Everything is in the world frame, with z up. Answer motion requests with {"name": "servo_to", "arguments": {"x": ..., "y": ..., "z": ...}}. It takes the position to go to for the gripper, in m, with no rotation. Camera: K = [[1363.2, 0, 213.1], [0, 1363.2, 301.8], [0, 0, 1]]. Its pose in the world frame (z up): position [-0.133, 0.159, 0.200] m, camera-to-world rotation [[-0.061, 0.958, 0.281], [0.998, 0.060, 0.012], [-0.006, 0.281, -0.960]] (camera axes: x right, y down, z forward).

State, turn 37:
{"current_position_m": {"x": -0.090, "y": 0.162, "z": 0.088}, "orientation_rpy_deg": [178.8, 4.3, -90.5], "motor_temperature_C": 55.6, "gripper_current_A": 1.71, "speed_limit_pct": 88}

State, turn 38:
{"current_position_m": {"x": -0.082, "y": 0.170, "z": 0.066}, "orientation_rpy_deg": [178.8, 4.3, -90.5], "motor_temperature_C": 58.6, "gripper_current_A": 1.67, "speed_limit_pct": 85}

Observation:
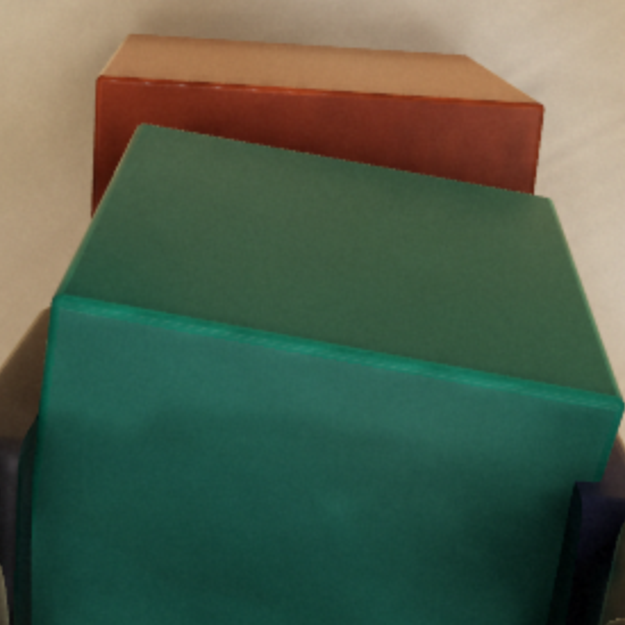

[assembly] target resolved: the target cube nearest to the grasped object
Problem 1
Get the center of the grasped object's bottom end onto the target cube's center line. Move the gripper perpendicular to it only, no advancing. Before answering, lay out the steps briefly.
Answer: Now at {"x": -0.082, "y": 0.170, "z": 0.066}
Move by {"x": -0.003, "y": 0.000, "z": 0.000}
x: -0.082 - 0.003 = -0.085
y: 0.170 + 0.000 = 0.170
z: 0.066 + 0.000 = 0.066
Answer: {"name": "servo_to", "arguments": {"x": -0.085, "y": 0.170, "z": 0.066}}
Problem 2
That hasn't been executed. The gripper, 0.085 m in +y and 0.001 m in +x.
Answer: {"name": "servo_to", "arguments": {"x": -0.081, "y": 0.255, "z": 0.066}}
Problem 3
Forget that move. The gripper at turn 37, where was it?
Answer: {"x": -0.090, "y": 0.162, "z": 0.088}
